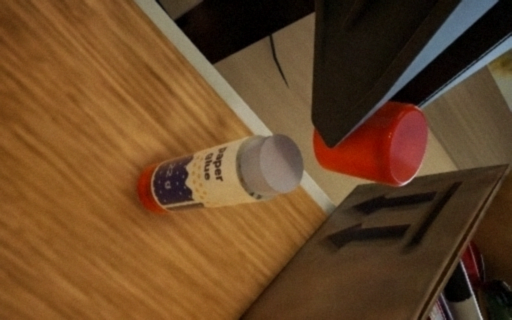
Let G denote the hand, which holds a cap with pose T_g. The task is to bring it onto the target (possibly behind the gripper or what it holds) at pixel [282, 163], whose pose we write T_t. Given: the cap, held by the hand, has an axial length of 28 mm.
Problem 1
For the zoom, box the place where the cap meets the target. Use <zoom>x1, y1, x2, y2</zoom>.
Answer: <zoom>230, 10, 460, 240</zoom>
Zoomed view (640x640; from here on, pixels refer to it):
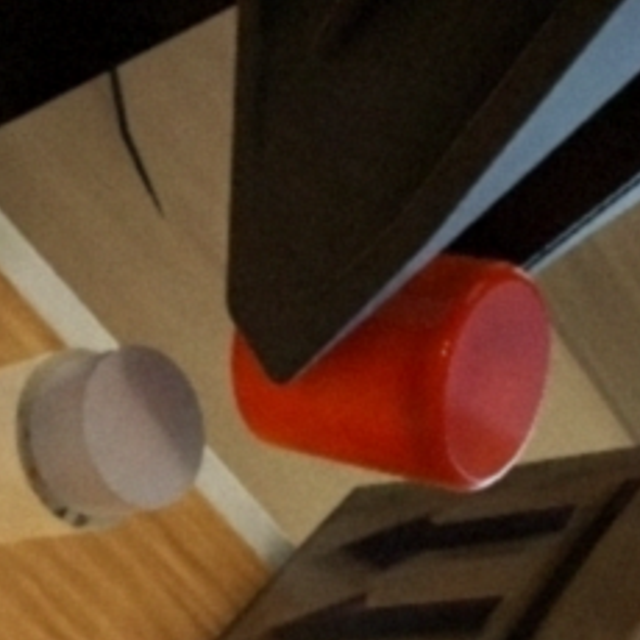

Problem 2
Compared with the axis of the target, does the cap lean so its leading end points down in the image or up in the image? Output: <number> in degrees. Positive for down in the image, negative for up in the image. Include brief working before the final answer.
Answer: Leading end at (298, 343)
20 mm back along its center line: (436, 369)
If it were straight, that would be at (430, 309)
The difference has a component of 59.1 px down in the image
At about 8.63 px/mm, that's 59.1 / 8.63 = 6.8 mm
Its rear end leans asin(6.8 / 20) = 20° that way, so its leading end points up in the image
=> -20

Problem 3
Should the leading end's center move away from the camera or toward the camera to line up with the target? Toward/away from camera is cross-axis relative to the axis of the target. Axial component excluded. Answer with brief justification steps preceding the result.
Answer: Leading end at (298, 343), target at (146, 426)
Gap along the axis ≈ 18.7 mm
Pushed straight on, it lands at (193, 370)
Its miss has a component of 59.0 px away from the camera
Scale that way ≈ 5.23 px/mm
Offset = 59.0 / 5.23 = 11.3 mm
=> toward

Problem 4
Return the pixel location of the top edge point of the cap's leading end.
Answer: (303, 237)

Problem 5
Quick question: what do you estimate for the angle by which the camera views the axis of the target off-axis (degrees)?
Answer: 44°

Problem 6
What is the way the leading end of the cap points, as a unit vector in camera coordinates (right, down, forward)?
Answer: [-0.69, -0.19, 0.70]

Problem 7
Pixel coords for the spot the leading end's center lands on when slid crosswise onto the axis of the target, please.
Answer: (251, 403)
